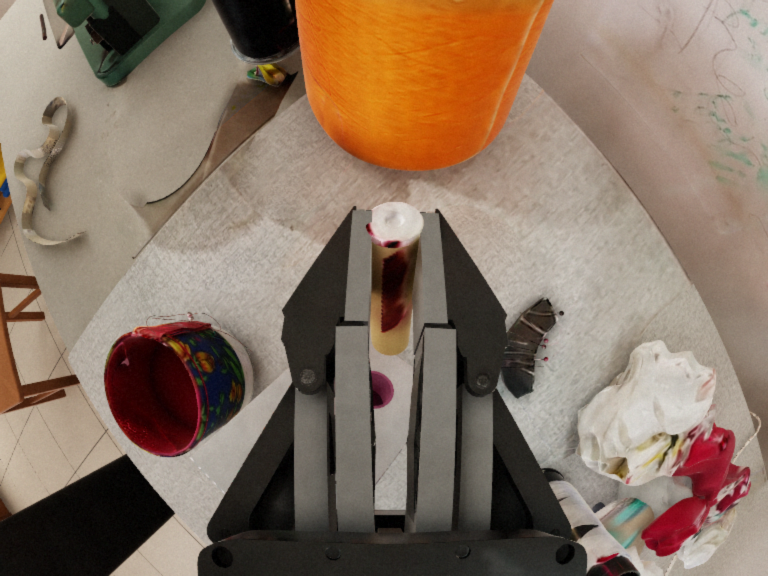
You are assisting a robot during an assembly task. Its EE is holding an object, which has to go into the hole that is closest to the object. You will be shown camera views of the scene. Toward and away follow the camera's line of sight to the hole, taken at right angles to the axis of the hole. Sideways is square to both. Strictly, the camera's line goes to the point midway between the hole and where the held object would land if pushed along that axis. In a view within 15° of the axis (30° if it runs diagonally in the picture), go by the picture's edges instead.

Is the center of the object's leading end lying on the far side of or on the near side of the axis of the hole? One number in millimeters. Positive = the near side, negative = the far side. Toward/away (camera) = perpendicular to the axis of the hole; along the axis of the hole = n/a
-7.5
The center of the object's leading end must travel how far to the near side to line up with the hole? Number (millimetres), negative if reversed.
7.5
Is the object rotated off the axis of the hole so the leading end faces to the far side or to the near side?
Far side
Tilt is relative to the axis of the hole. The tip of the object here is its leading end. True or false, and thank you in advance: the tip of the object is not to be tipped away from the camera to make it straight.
True
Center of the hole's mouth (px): (373,389)
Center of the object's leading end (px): (390,339)
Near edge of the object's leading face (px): (383,355)
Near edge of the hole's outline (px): (366,404)
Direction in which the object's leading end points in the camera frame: [0.00, 0.61, 0.79]
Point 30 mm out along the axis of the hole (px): (387,360)
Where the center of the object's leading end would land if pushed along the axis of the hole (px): (373,376)
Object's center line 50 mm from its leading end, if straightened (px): (425,259)
